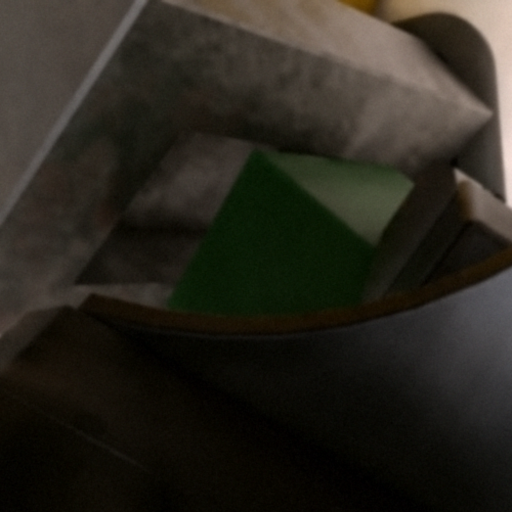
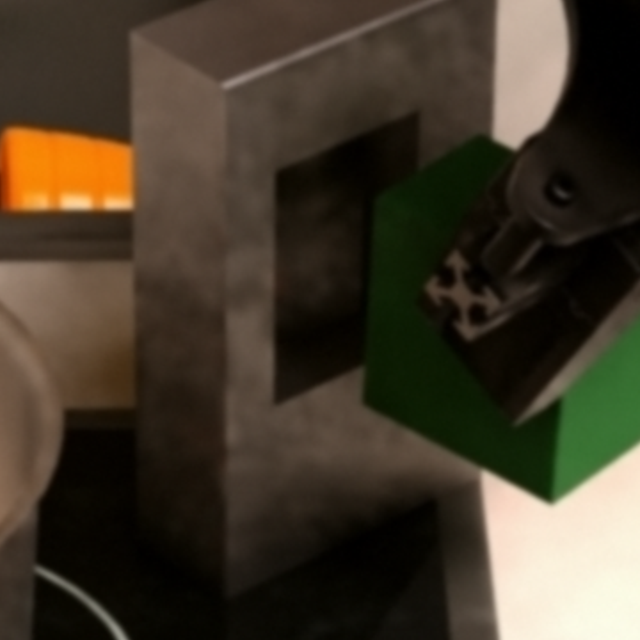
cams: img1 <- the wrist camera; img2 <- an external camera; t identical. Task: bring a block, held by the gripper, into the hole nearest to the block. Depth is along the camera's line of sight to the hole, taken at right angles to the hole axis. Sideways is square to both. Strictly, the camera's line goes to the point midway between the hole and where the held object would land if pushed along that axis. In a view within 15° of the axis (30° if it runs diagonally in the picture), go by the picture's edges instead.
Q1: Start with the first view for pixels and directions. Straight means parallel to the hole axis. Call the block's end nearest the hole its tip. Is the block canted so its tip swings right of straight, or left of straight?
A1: Left
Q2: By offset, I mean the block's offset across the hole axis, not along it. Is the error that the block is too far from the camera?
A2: No
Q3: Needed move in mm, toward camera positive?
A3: -3.0 mm
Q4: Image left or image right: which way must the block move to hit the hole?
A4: Image left
